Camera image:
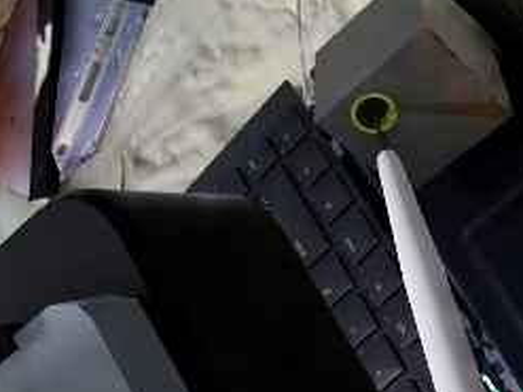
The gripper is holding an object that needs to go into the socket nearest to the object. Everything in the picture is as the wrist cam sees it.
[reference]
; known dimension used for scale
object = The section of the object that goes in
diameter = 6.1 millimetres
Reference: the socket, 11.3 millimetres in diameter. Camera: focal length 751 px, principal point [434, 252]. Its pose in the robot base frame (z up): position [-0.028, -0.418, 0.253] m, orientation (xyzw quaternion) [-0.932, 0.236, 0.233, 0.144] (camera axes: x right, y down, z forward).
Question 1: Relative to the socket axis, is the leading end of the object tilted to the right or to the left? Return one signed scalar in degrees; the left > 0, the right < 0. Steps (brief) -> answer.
Leading end at [372, 111]
50 mm back along its center line: [412, 239]
If it were straight, that would be at [382, 222]
The difference has a component of 28.7 px to the right
At about 3.96 px/mm, that's 28.7 / 3.96 = 7.2 mm
Its rear end leans asin(7.2 / 50) = 8° that way, so its leading end points to the left
Final answer: 8
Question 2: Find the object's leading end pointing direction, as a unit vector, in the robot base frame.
[-0.03, 0.97, -0.26]
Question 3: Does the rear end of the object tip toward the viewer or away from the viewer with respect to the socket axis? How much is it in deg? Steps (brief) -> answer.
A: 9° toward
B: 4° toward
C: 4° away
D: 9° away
Leading end at [372, 111]
50 mm back along its center line: [412, 239]
If it were straight, that would be at [382, 222]
The difference has a component of 21.9 px away from the viewer
At about 2.95 px/mm, that's 21.9 / 2.95 = 7.4 mm
Its rear end leans asin(7.4 / 50) = 9° that way, so its leading end points toward the viewer
Final answer: D
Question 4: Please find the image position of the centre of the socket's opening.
[373, 113]
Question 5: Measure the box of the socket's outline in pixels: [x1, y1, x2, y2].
[355, 97, 392, 129]
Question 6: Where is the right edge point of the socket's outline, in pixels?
[392, 112]
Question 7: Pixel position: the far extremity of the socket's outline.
[375, 129]
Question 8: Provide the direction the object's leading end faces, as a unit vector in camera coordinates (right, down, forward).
[-0.25, -0.76, 0.59]
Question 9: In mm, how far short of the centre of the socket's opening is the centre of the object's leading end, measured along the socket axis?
1.6 mm
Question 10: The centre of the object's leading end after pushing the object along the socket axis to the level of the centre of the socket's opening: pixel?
[372, 108]
